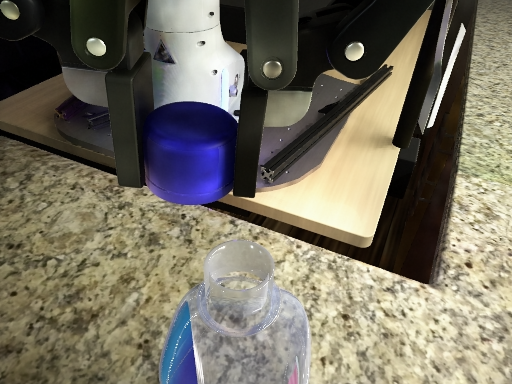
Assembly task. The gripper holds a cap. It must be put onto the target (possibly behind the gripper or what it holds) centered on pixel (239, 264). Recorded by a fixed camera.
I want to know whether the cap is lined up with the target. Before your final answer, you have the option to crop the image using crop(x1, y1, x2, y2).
crop(70, 70, 320, 320)
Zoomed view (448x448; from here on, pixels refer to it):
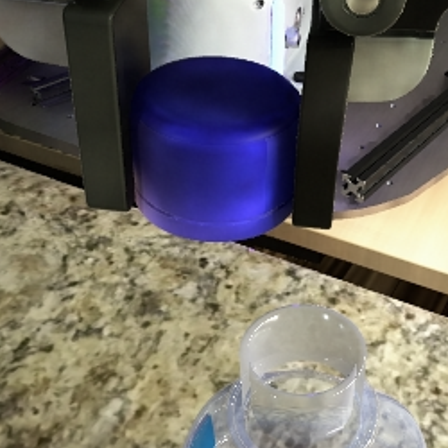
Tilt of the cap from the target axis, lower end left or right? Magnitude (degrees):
Left, 3 degrees
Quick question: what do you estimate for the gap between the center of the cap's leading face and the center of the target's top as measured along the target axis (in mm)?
27 mm
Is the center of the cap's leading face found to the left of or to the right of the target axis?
Left
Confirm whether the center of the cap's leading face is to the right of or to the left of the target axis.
Left
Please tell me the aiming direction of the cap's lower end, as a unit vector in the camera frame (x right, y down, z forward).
[-0.10, 0.77, 0.63]
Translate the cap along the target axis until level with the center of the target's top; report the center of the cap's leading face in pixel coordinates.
(225, 291)
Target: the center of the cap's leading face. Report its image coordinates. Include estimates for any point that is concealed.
(217, 189)
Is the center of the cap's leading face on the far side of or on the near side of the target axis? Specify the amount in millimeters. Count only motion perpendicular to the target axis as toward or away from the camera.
Far side, 17 mm
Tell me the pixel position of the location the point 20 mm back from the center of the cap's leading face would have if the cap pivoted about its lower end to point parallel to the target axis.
(211, 96)
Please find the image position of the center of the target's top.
(303, 349)
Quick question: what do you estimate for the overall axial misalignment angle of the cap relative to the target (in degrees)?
3 degrees
